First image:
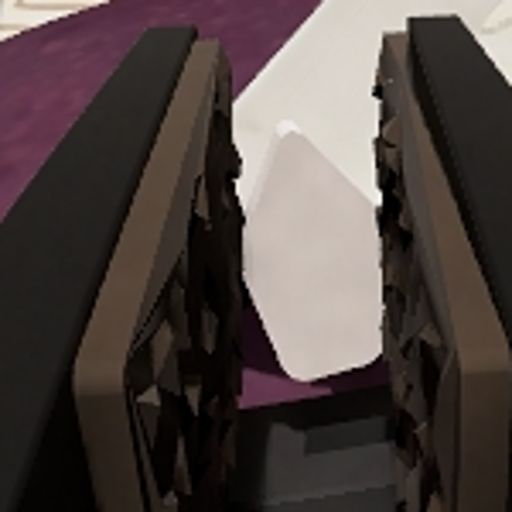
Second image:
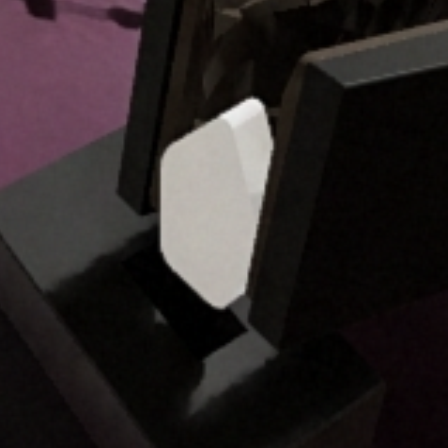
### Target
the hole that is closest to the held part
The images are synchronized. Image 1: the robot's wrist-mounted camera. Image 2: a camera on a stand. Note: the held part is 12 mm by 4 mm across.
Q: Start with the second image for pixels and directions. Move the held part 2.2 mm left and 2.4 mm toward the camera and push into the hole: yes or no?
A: No. That move goes the wrong way. Swing the held part's tail end 6 degrees left and 7 degrees toward the camera, pivoting on its leading end. Twist it 9 degrees clockwise, as seen from its tail end. Move the held part 2.2 mm left and 2.4 mm away from the camera. Then guide it straight in.
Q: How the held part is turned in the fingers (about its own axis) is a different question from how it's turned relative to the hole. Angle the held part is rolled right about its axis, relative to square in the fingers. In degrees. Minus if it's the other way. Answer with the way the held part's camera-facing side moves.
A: +9
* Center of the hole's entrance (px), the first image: (383, 428)
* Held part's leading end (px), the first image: (332, 364)
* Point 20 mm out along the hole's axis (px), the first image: (341, 208)
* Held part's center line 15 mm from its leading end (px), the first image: (304, 200)
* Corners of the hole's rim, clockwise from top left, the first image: (306, 429), (458, 402), (465, 427), (304, 455)
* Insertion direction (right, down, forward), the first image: [0.19, 0.98, 0.11]
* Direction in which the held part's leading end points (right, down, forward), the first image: [0.16, 0.95, 0.26]
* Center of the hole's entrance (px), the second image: (182, 295)
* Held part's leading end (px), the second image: (205, 277)
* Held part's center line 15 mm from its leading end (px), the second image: (228, 162)
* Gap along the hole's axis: 6.9 mm
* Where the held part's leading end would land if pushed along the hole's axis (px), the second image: (203, 317)
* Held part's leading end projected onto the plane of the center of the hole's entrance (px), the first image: (347, 436)
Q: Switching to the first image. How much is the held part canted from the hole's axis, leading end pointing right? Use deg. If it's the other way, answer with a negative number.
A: -1
